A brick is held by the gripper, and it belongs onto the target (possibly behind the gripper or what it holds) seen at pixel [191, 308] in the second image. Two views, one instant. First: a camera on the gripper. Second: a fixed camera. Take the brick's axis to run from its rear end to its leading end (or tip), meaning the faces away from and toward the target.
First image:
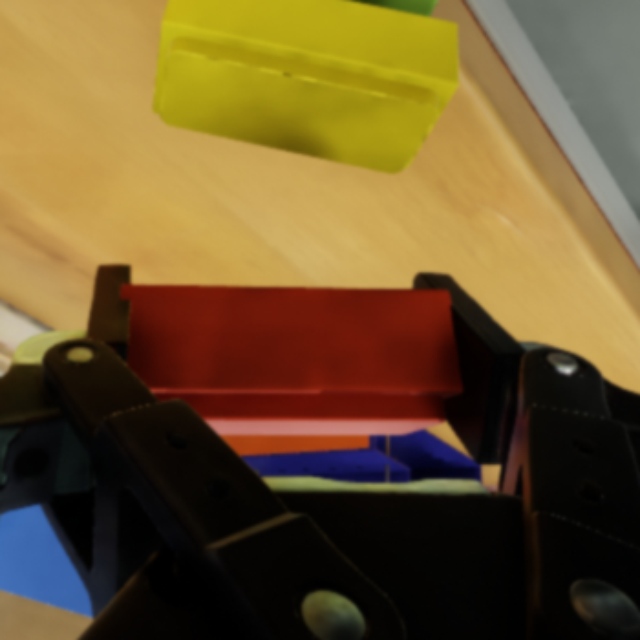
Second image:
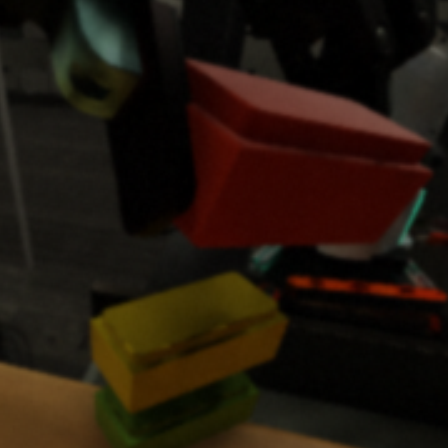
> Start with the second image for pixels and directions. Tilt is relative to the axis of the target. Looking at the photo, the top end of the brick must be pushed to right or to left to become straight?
left

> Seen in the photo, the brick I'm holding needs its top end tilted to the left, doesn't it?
Yes

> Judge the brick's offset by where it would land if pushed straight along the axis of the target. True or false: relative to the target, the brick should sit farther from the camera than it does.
True

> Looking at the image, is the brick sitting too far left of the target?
No
